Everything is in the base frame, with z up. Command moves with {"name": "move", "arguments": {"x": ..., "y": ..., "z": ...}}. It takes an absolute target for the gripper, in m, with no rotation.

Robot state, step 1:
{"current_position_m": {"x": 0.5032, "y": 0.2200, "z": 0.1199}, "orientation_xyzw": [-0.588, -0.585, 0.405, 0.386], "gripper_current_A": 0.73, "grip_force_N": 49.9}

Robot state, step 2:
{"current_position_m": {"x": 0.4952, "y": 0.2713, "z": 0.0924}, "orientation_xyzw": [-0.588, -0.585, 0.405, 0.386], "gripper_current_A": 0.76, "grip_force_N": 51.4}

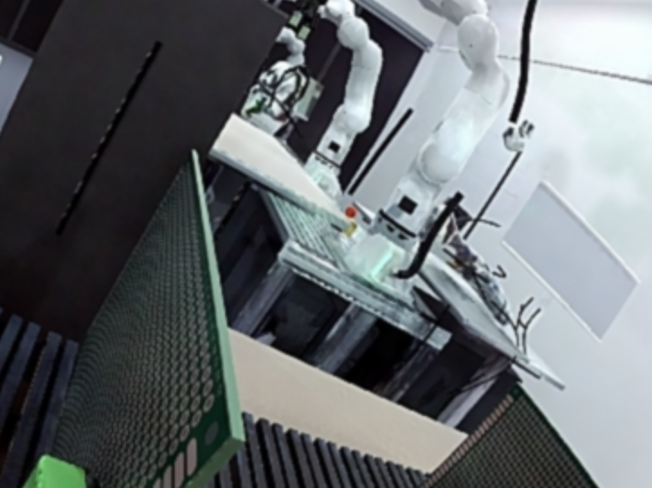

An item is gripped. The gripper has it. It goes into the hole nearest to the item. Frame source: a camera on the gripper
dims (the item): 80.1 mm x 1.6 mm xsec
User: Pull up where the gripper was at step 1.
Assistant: {"x": 0.5032, "y": 0.2200, "z": 0.1199}
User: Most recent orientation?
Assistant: [-0.588, -0.585, 0.405, 0.386]
